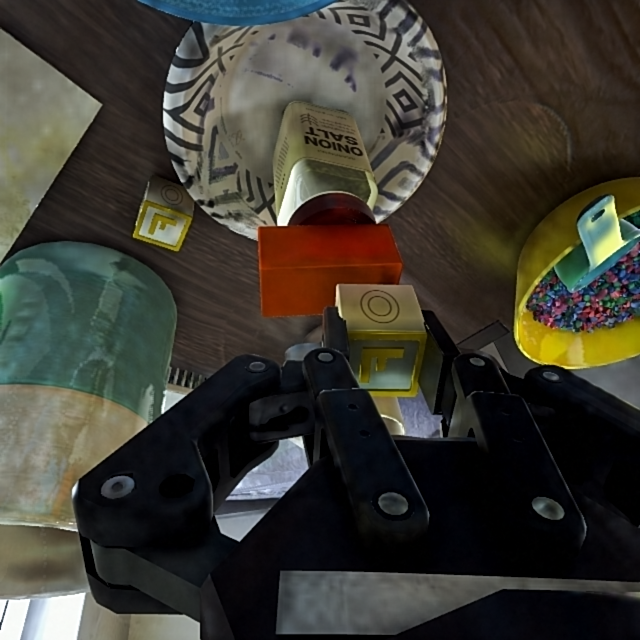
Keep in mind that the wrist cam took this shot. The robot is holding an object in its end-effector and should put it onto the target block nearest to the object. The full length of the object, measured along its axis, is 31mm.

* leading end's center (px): (371, 314)
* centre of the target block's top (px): (330, 292)
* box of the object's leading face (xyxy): [332, 282, 413, 343]
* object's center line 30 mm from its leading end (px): (380, 365)
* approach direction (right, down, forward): [-0.12, -0.73, 0.67]
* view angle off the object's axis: 36 degrees
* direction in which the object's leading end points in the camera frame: [-0.02, -0.59, 0.80]
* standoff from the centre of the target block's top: 17.3 mm
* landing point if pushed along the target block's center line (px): (363, 285)

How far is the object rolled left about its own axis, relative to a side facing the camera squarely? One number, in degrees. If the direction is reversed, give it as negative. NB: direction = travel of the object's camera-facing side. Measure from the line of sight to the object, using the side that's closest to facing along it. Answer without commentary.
-14

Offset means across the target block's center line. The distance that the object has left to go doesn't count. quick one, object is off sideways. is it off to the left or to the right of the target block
to the right

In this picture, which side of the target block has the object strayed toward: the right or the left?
It has strayed toward the right.

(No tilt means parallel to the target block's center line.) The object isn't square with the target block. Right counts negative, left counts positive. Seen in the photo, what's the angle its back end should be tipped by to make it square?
-4°

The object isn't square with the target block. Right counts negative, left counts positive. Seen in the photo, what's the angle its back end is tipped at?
4°

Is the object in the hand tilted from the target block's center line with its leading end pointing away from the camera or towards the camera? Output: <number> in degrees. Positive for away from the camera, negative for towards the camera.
12
